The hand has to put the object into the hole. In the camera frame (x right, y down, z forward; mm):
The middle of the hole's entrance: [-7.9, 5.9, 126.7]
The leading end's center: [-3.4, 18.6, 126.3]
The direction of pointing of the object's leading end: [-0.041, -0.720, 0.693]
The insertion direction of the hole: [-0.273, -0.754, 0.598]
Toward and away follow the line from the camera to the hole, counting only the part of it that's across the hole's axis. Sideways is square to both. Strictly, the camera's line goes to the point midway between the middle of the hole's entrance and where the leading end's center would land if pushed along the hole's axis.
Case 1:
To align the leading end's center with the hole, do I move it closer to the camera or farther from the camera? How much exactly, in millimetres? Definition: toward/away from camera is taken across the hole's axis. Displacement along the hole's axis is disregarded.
Closer, 7.7 mm

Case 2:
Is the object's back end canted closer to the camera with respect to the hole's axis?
Yes

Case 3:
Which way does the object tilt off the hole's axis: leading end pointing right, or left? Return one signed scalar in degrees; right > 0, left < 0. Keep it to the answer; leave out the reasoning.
13

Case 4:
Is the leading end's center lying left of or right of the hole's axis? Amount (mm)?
Right, 0.6 mm
